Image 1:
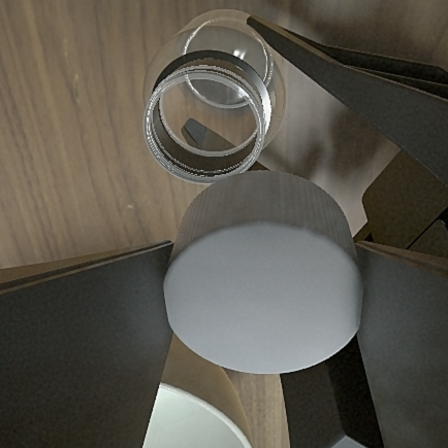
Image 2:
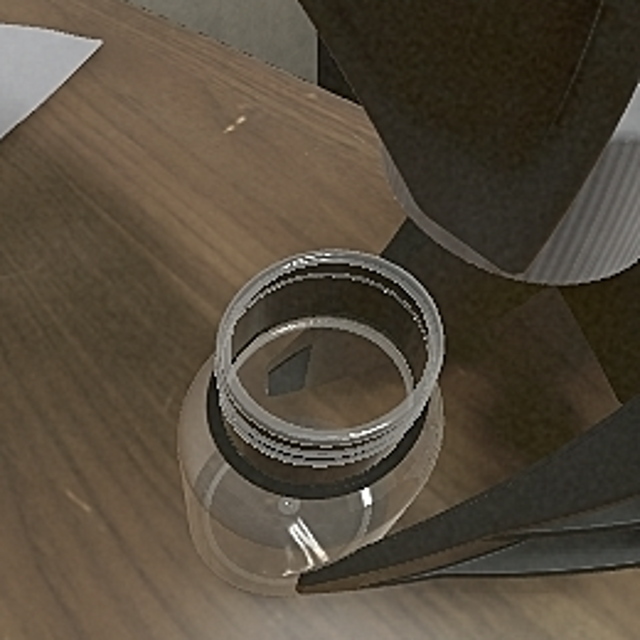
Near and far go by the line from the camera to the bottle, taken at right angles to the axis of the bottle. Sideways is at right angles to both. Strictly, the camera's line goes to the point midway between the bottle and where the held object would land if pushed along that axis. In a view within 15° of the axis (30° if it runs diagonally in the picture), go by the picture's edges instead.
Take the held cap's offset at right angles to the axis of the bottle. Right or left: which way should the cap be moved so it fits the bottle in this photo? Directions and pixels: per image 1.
left

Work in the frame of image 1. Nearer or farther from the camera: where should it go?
nearer

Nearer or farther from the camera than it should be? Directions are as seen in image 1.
farther

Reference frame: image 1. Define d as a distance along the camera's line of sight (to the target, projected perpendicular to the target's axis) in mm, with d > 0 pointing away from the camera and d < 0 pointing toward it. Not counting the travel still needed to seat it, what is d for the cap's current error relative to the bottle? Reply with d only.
11.7
